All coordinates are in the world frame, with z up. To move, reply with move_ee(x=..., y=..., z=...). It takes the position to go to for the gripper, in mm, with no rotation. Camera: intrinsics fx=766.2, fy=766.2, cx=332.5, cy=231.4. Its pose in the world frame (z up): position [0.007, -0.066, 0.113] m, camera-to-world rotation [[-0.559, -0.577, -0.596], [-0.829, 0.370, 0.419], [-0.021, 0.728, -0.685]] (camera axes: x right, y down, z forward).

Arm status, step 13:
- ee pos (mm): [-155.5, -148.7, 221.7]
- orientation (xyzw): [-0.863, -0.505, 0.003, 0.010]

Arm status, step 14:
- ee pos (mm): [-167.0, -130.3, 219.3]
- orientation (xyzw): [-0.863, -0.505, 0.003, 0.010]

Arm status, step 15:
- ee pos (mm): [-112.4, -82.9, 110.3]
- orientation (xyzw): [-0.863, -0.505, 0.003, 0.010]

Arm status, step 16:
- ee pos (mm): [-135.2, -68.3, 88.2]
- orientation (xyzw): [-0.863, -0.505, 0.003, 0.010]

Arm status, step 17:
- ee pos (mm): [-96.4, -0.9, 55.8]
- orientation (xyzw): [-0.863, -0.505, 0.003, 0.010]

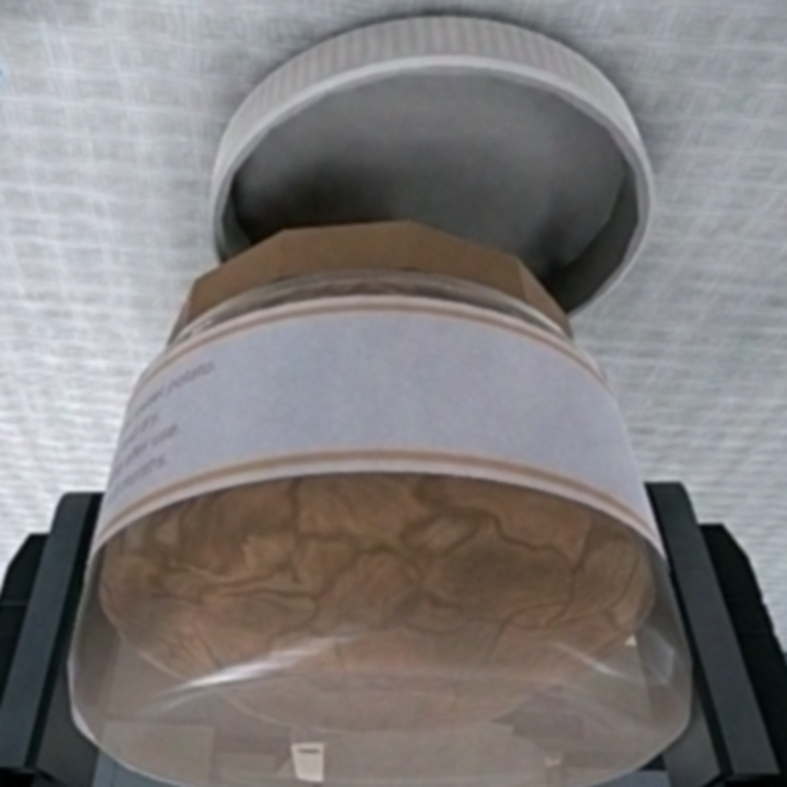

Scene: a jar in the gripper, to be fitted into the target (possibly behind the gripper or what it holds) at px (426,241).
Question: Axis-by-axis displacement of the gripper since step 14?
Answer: [70.6, 129.4, -163.5]

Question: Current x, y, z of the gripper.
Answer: [-96.4, -0.9, 55.8]

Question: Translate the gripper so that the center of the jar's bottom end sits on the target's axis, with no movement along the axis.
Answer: move_ee(x=-88.3, y=-19.4, z=55.8)

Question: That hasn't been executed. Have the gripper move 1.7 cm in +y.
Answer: move_ee(x=-96.4, y=16.1, z=55.8)
